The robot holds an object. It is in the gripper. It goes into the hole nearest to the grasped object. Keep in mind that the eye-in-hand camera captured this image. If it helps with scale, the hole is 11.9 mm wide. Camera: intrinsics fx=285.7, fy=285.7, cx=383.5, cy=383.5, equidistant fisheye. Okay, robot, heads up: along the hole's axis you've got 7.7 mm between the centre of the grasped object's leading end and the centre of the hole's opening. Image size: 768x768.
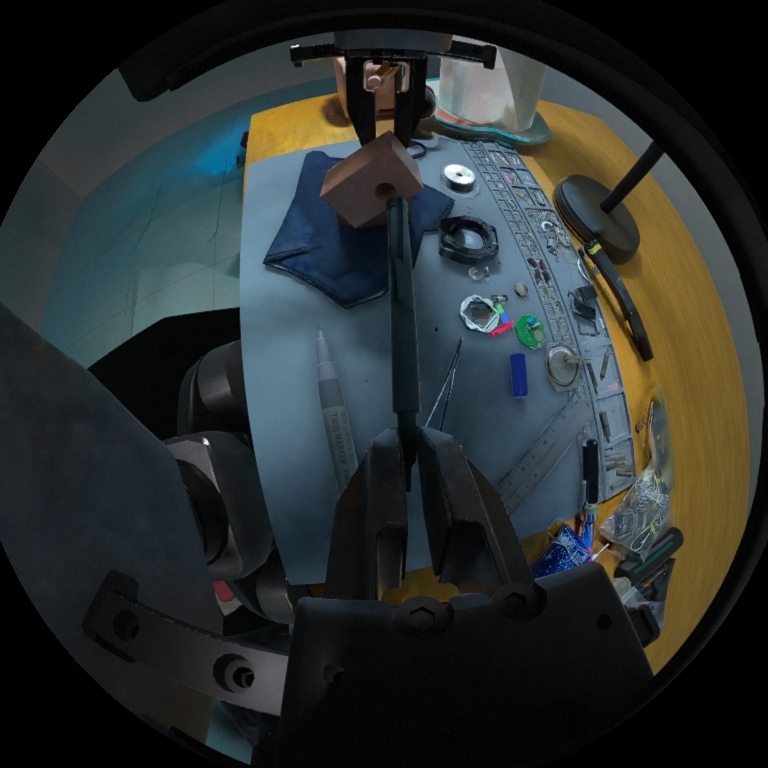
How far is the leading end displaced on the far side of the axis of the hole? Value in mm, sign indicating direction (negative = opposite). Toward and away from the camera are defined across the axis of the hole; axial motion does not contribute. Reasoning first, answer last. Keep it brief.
Leading end at (396, 202), hole at (385, 191)
Gap along the axis ≈ 7.7 mm
Pushed straight in, it lands at (395, 195)
Its miss has a component of 4.5 px away from the camera
Scale that way ≈ 1.5 px/mm
Offset = 4.5 / 1.5 = 3.0 mm
Answer: 3.0

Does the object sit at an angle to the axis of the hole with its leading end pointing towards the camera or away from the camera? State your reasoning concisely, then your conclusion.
Leading end at (396, 202)
50 mm back along its center line: (401, 277)
If it were straight, that would be at (401, 267)
The difference has a component of 11.2 px away from the camera
At about 1.62 px/mm, that's 11.2 / 1.62 = 6.9 mm
Its rear end leans asin(6.9 / 50) = 8° that way, so its leading end points towards the camera
Answer: Towards

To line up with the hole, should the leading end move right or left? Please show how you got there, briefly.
Leading end at (396, 202), hole at (385, 191)
Gap along the axis ≈ 7.7 mm
Pushed straight in, it lands at (395, 195)
Its miss has a component of 9.8 px right
Scale that way ≈ 1.88 px/mm
Offset = 9.8 / 1.88 = 5.2 mm
Answer: Left

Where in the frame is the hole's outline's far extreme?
(386, 200)

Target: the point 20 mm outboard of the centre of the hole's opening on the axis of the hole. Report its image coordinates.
(386, 211)
